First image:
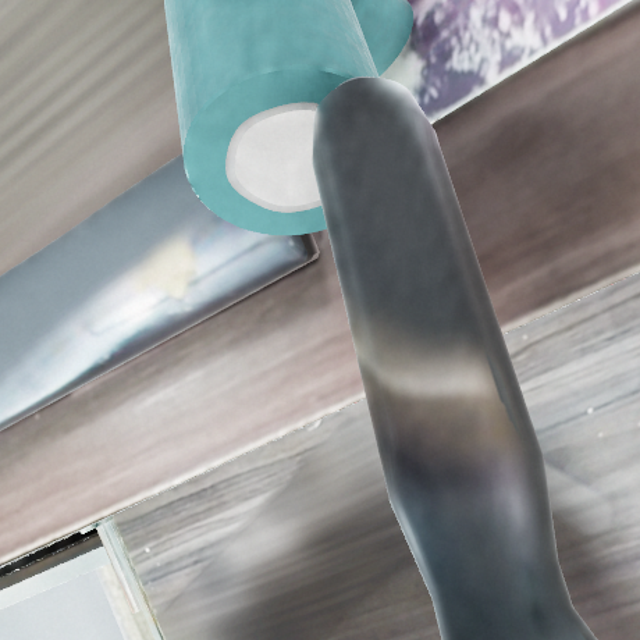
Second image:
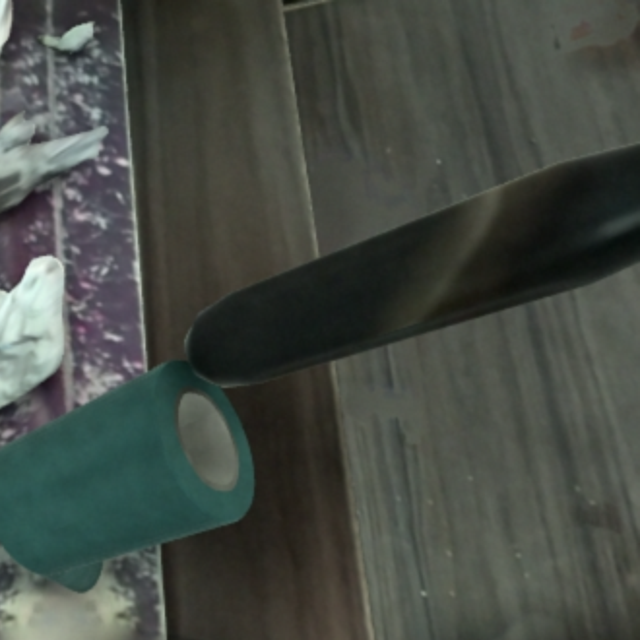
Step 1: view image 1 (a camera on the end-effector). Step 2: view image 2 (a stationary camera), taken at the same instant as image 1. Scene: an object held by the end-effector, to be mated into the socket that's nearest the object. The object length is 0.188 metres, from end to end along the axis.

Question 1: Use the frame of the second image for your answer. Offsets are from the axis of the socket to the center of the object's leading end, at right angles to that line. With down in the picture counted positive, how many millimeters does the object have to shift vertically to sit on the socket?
17.0 mm
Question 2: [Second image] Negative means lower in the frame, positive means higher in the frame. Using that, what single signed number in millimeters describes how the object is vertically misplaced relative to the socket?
+17.0 mm
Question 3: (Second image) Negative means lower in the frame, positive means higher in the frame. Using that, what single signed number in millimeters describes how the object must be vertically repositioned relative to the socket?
-17.0 mm
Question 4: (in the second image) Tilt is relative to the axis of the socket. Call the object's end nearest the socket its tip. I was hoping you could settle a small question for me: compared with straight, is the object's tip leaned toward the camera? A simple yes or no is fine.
Yes
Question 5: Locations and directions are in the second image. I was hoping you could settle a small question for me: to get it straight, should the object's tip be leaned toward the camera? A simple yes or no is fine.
No
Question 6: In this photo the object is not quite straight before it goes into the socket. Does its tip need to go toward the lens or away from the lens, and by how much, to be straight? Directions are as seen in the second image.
Away from the lens, 3°
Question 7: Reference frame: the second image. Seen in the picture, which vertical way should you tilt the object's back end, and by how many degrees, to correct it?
Up, 7°
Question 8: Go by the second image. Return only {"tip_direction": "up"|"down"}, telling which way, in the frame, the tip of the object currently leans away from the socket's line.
{"tip_direction": "up"}
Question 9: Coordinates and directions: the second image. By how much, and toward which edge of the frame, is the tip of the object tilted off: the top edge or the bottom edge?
7° toward the top edge
